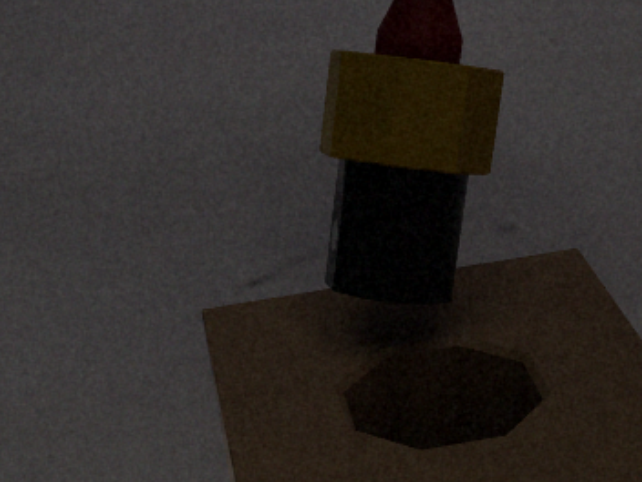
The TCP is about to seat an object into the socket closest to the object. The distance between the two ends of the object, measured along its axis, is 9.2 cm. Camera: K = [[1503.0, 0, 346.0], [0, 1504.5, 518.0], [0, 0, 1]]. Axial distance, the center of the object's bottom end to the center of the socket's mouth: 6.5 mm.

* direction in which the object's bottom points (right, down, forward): [-0.12, 0.95, 0.28]
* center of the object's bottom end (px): [387, 293]
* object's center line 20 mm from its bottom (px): [406, 140]
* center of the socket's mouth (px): [441, 389]

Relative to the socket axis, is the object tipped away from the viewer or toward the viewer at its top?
away

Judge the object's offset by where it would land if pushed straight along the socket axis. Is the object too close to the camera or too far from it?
Too far
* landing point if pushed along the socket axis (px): [390, 336]
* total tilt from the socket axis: 23 degrees
